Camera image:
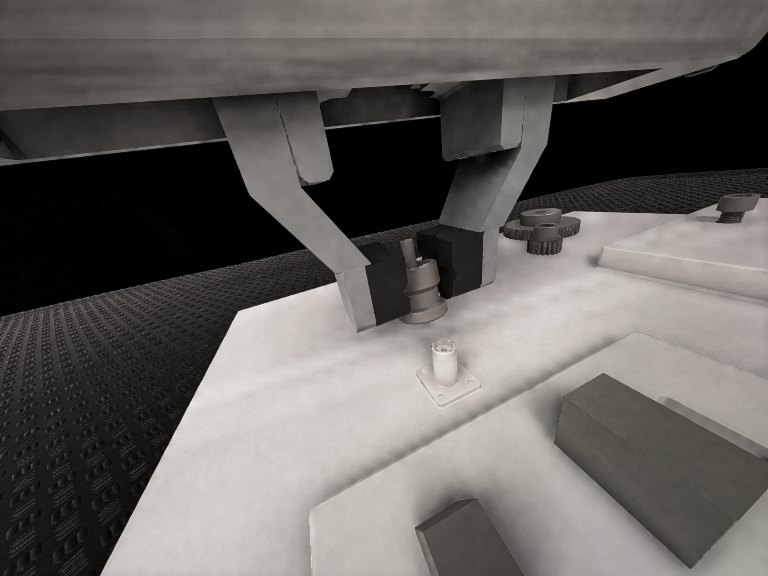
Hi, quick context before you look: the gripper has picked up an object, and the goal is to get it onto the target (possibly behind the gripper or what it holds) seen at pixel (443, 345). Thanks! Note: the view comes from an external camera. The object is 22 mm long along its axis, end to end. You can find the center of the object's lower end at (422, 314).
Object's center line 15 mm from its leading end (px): (411, 265)
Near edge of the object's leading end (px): (422, 324)
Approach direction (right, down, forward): [0.18, 0.90, 0.41]
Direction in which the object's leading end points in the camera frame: [0.24, 0.95, 0.20]
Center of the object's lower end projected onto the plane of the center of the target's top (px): (428, 358)
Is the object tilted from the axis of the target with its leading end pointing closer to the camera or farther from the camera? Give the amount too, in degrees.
11 deg closer
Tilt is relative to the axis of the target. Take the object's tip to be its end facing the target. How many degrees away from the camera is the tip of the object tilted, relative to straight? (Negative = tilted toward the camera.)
-11°
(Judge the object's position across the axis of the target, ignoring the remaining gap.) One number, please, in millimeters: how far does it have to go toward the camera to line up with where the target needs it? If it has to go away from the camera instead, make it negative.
-6.1 mm
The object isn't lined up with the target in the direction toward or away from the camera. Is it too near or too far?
Too near
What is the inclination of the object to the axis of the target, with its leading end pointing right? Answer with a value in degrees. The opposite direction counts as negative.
+6
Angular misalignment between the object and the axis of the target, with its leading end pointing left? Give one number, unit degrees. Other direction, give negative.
-6
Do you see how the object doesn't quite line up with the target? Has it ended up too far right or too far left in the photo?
It's ended up too far left.
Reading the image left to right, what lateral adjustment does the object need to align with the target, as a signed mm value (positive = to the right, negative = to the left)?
+5.4 mm
